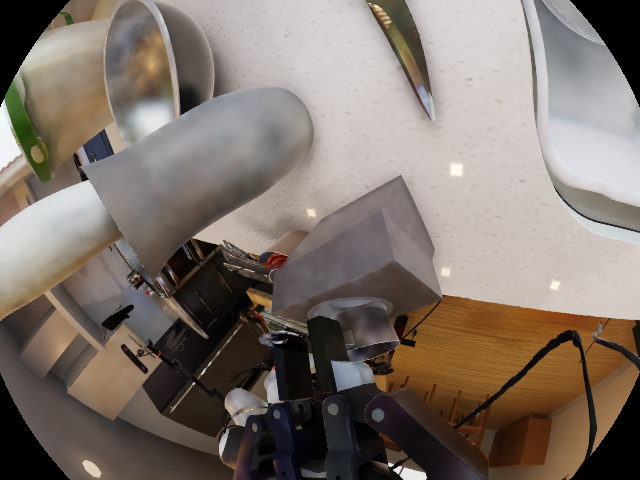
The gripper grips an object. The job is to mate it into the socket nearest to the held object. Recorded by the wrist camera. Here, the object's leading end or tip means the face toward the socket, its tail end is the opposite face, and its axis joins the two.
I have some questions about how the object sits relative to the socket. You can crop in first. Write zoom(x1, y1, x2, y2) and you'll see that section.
zoom(270, 250, 400, 380)
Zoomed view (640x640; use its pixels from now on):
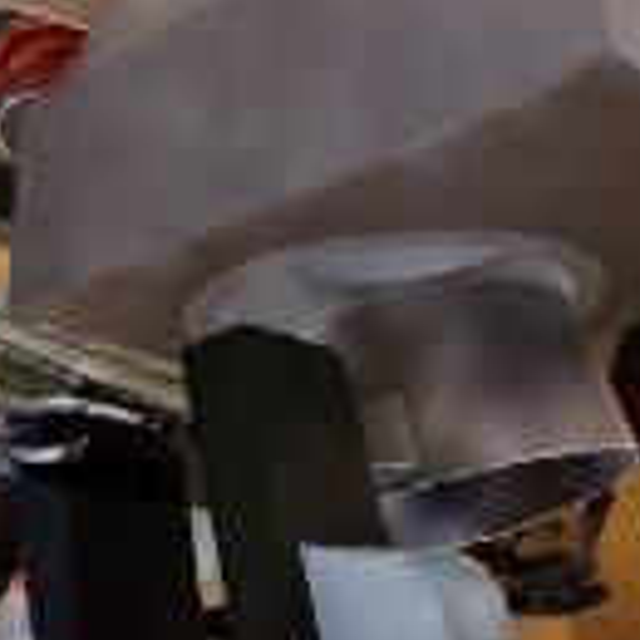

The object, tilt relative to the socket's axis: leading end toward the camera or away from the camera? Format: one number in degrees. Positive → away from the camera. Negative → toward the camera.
1

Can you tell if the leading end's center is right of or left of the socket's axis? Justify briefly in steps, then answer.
Leading end at (413, 349), socket at (394, 315)
Gap along the axis ≈ 5.0 mm
Pushed straight in, it lands at (410, 319)
Its miss has a component of 15.6 px right
Scale that way ≈ 6.47 px/mm
Offset = 15.6 / 6.47 = 2.4 mm
=> Right

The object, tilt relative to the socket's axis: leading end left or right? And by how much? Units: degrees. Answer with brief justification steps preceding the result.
Leading end at (413, 349)
20 mm back along its center line: (444, 470)
If it were straight, that would be at (423, 474)
The difference has a component of 20.7 px right
At about 6.79 px/mm, that's 20.7 / 6.79 = 3.0 mm
Its tail end leans asin(3.0 / 20) = 9° that way, so its leading end points left
=> 9° left

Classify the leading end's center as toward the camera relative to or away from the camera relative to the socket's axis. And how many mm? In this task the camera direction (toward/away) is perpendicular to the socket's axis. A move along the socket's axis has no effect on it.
Can't tell exactly from this view: somewhere between 5.0 mm toward and 5.0 mm away. I'd look again from closer, or from another side.

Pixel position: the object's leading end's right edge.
(571, 308)

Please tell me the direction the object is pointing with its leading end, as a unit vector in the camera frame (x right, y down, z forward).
[-0.17, -0.75, 0.64]
